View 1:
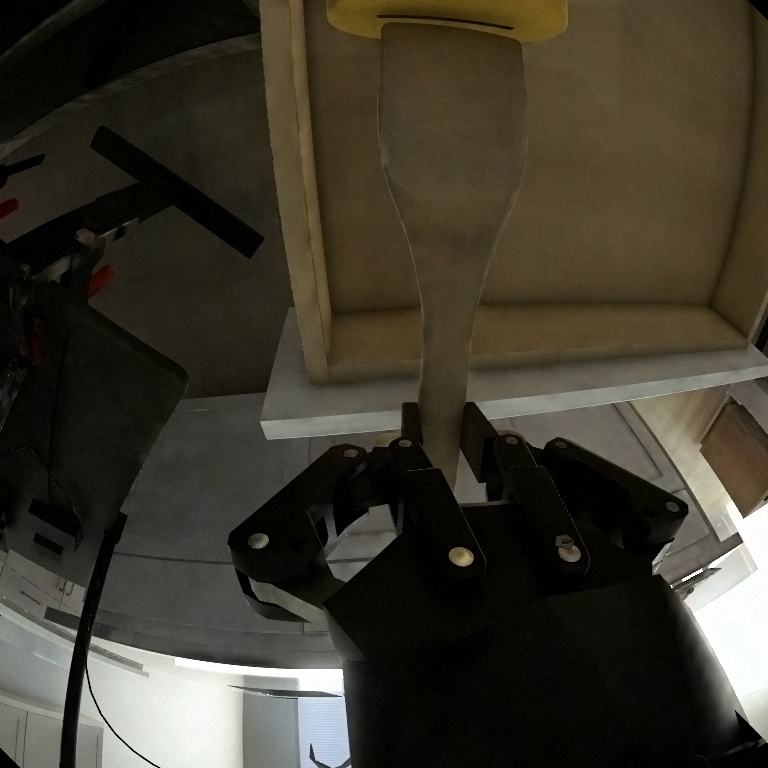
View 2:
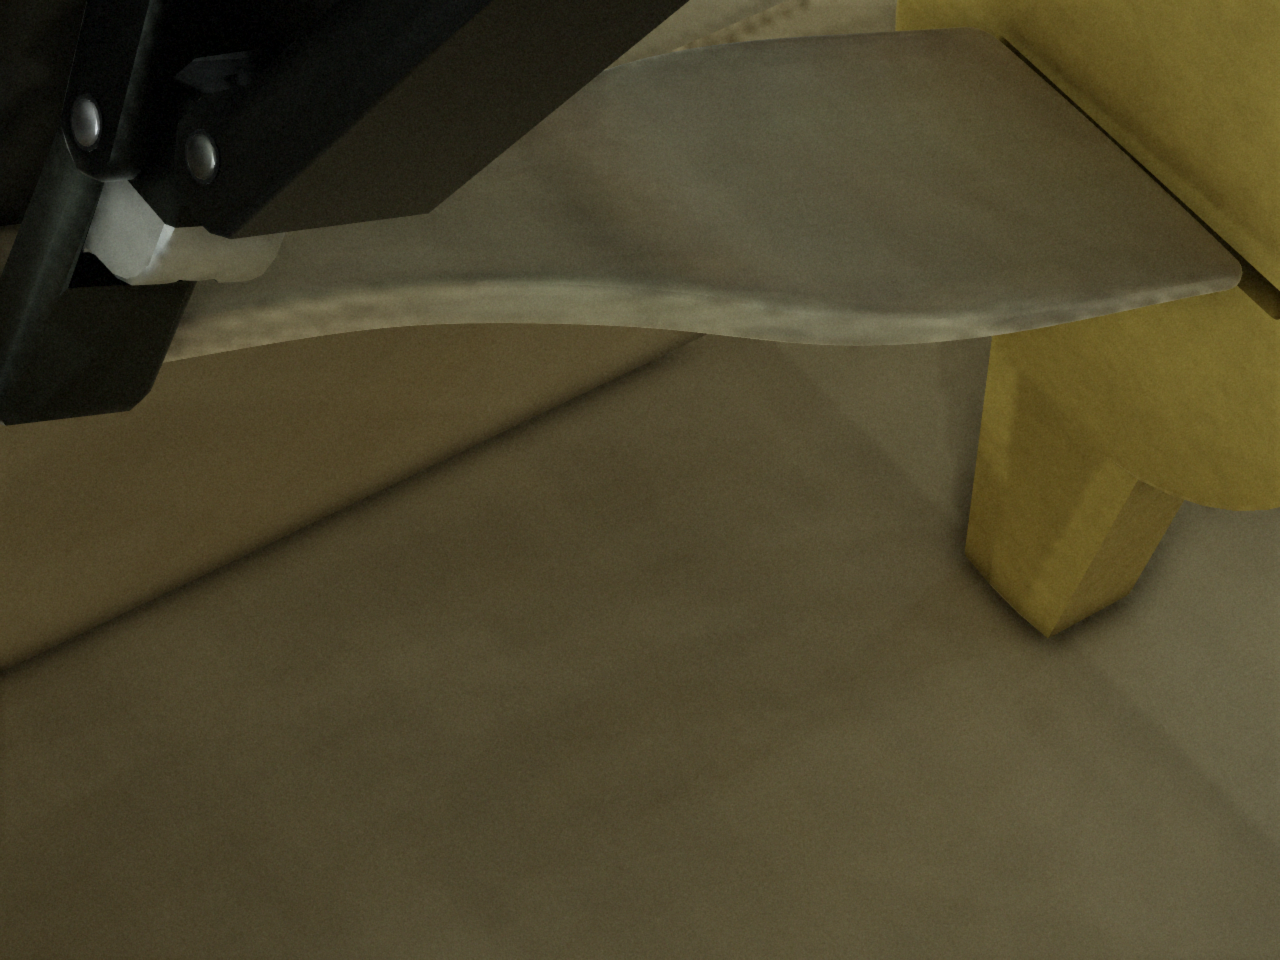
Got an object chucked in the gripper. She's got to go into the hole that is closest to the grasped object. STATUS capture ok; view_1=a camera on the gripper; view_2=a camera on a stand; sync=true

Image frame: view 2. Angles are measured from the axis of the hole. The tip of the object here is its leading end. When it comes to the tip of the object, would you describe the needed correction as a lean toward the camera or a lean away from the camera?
Toward
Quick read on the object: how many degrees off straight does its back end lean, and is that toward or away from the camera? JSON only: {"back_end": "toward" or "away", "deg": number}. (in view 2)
{"back_end": "toward", "deg": 11}
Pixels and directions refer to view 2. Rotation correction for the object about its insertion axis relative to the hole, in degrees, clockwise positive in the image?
+3
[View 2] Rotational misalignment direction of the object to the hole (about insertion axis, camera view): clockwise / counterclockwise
counterclockwise
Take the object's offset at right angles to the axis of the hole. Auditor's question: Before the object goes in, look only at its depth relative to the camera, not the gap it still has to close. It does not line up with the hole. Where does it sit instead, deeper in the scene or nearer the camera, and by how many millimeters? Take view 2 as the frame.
Nearer the camera, 6.7 mm
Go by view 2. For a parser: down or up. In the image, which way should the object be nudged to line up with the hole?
down
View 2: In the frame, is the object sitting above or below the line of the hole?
Above
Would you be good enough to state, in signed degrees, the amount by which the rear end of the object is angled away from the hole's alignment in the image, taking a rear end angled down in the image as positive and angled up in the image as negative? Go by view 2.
-12°
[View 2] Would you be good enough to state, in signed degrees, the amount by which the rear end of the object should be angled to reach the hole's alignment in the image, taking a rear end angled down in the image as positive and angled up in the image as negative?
+12°
